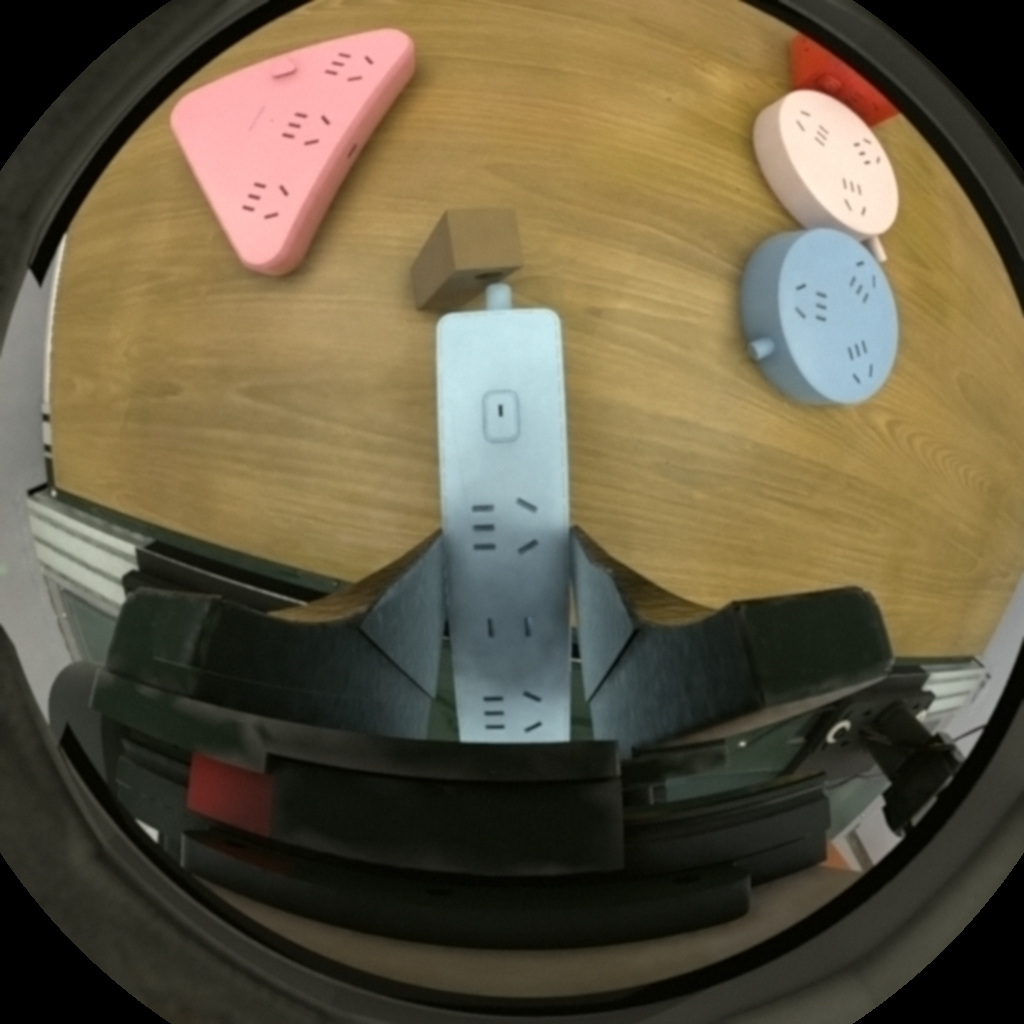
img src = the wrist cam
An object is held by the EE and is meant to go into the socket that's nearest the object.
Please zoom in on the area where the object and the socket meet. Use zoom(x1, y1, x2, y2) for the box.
zoom(440, 240, 550, 350)
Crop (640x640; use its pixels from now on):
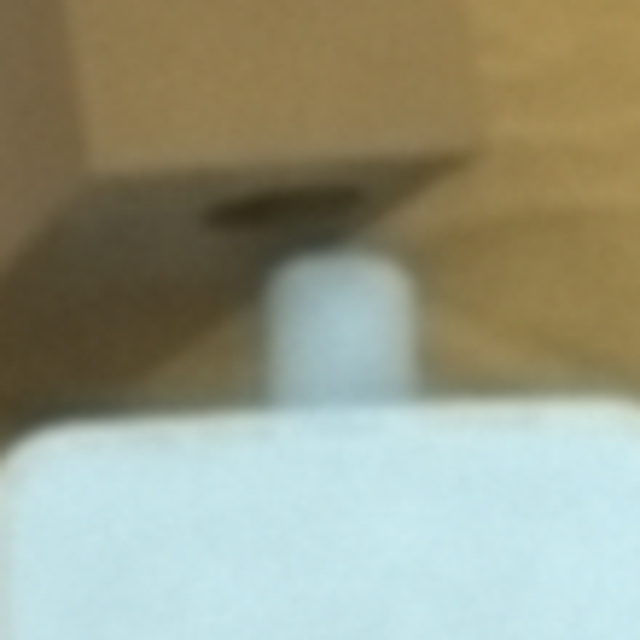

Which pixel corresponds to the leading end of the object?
(337, 279)

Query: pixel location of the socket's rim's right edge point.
(367, 193)

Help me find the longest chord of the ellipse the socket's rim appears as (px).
172 px

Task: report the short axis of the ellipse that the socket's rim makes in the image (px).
36 px

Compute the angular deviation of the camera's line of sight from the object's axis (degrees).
65°

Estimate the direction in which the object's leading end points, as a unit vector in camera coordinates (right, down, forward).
[-0.04, -1.00, -0.09]

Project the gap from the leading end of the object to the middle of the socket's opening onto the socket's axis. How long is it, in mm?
3.6 mm

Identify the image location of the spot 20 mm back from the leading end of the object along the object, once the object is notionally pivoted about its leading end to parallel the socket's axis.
(384, 571)

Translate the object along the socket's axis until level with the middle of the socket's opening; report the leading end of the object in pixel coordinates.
(329, 228)

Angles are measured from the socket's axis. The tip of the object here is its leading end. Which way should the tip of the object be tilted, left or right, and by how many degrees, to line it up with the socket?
Left, 6 degrees

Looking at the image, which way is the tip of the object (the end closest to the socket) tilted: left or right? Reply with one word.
right

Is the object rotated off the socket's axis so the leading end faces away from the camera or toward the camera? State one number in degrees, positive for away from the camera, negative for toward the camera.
14

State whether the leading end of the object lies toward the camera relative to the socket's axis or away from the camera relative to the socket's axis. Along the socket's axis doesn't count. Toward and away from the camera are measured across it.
Away

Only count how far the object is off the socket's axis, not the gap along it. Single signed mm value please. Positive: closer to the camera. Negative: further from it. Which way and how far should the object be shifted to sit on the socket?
9.0
